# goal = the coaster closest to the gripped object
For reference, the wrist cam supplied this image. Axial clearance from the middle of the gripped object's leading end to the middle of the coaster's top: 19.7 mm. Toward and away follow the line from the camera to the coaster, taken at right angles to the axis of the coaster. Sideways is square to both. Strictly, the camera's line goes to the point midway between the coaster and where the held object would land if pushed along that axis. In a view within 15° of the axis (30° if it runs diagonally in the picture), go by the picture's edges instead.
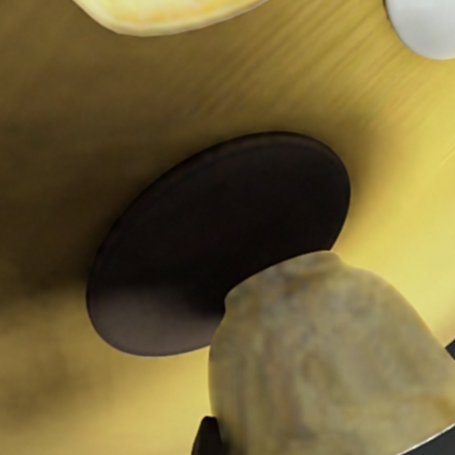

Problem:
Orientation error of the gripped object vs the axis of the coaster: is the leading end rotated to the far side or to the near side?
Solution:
Near side

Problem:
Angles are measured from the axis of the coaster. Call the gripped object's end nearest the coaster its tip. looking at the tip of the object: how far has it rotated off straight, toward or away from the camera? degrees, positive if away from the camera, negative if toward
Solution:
-14.9°

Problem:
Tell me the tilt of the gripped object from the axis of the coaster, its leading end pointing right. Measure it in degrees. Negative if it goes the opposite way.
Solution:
13.7

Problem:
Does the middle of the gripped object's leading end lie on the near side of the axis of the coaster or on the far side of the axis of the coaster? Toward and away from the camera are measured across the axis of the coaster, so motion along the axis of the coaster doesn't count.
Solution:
Near side

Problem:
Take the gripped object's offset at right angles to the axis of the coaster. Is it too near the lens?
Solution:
Yes
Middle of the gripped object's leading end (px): (281, 278)
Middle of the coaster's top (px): (232, 264)
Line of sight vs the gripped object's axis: 77.6 degrees
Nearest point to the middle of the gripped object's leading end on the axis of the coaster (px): (262, 308)
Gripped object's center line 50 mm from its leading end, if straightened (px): (383, 416)
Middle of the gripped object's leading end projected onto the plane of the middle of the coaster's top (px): (248, 234)
